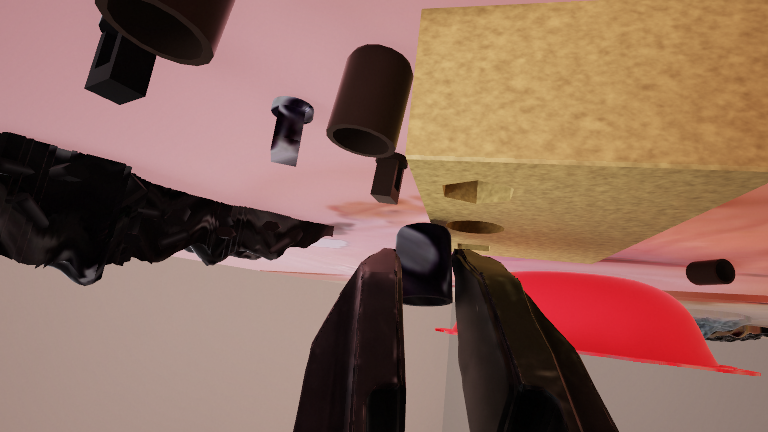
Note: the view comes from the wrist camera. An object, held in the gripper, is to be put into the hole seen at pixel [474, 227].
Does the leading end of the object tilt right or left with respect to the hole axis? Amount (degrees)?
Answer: Left, 5°

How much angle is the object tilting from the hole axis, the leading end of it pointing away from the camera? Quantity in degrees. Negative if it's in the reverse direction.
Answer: 9

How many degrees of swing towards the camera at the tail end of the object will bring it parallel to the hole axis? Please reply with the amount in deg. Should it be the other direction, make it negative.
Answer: -9
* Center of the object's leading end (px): [423, 226]
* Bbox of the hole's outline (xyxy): [445, 220, 504, 233]
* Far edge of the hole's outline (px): [472, 233]
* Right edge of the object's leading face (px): [448, 226]
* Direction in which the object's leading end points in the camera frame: [0.04, -0.92, 0.38]
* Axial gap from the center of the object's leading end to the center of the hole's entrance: 1.3 mm
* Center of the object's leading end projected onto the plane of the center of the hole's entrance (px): [424, 222]
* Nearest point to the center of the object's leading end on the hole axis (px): [474, 232]
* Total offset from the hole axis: 13.6 mm
